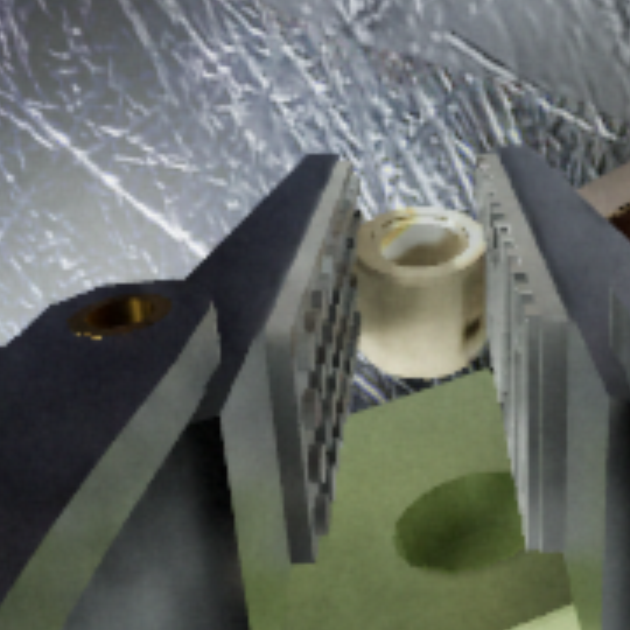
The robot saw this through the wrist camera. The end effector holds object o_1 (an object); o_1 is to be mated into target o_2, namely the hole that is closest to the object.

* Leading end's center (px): (422, 335)
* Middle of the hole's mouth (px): (471, 516)
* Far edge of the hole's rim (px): (460, 476)
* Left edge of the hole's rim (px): (392, 540)
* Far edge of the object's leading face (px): (416, 296)
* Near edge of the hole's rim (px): (485, 567)
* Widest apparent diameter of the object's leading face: 132 px
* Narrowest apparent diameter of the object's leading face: 86 px
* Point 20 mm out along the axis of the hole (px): (436, 388)
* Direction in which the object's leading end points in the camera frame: [0.02, 0.87, 0.49]
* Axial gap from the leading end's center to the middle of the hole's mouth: 26 mm
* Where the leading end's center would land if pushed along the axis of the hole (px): (467, 498)
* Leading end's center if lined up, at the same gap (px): (424, 347)
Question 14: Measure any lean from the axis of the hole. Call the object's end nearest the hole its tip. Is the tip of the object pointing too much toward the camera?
No
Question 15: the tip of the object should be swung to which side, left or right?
right
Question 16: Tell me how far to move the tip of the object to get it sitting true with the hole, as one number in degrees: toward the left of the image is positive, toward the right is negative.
-10.6°
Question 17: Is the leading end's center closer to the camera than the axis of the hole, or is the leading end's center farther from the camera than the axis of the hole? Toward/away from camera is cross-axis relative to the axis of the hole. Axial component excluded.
Farther
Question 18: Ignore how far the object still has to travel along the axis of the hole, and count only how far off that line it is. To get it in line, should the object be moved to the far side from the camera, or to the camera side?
To the camera side, 5 mm.
